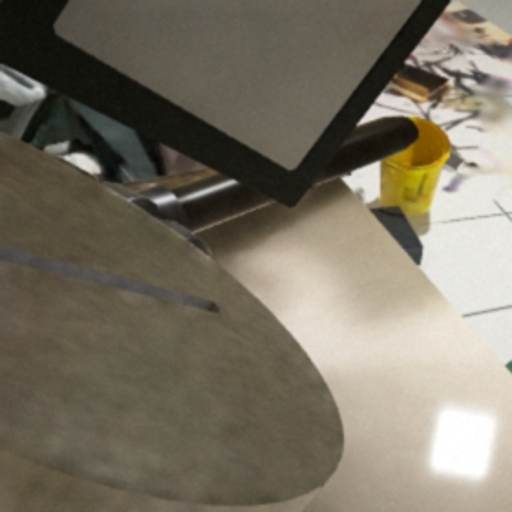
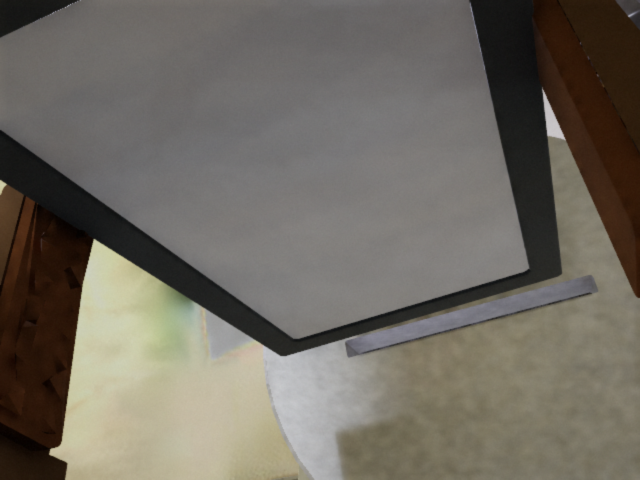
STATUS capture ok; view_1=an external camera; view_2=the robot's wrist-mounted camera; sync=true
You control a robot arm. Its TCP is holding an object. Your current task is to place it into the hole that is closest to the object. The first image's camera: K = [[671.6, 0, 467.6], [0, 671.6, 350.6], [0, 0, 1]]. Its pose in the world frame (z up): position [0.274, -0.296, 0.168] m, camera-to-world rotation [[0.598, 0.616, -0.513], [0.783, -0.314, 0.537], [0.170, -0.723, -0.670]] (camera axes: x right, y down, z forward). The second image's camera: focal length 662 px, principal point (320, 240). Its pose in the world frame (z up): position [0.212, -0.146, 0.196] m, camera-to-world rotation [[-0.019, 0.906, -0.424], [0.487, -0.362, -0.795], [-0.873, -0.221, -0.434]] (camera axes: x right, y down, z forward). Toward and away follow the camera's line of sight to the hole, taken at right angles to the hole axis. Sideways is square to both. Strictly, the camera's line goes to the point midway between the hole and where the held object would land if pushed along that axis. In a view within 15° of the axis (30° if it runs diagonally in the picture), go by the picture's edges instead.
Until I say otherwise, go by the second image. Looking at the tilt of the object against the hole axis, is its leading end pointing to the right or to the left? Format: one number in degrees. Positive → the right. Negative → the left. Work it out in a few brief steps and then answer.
Leading end at (413, 312)
50 mm back along its center line: (344, 220)
If it were straight, that would be at (346, 219)
The difference has a component of 2.6 px to the left
At about 6.04 px/mm, that's 2.6 / 6.04 = 0.4 mm
Its back end leans asin(0.4 / 50) = 0° that way
Answer: 0

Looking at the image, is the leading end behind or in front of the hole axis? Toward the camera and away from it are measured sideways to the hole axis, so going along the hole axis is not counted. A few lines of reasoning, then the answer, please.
The second image: leading end at (413, 312), hole at (465, 317)
The first image: leading end at (171, 147), hole at (94, 276)
Let g be the gap along the axis, d the offset away from the second image's camera, and s the offset to the right in the second image
s ≈ -10.3 mm
In the second image it looks 6.0 mm out along the axis: 0.34 g + 0.94 d + 0.08 s = 6.0
In the first image it looks 25.5 mm out along the axis: 0.93 g + 0.2 d + 0.31 s = 25.5
Solving: g = 31.8 mm, d = -4.2 mm
Answer: in front

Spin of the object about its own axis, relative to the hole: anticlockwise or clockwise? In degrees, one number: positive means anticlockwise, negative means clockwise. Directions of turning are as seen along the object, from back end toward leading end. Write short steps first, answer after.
Across its leading end, its midline runs from (281, 351) to (560, 269)
Matched to the hole, that would run from (280, 349) to (561, 271)
So it's rolled about 1° anticlockwise
Answer: 1

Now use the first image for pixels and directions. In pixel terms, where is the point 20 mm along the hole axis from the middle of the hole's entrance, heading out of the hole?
(152, 195)

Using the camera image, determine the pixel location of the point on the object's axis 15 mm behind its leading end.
(221, 75)

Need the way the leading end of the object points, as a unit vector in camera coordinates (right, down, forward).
[-0.64, 0.75, 0.16]

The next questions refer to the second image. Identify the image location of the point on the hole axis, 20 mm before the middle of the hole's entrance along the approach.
(452, 292)

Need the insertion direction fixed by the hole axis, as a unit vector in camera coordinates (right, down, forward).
[0.34, 0.40, 0.85]

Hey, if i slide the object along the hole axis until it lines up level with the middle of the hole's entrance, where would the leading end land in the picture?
(439, 349)

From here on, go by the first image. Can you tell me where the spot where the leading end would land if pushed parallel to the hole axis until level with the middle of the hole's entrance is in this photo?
(69, 288)
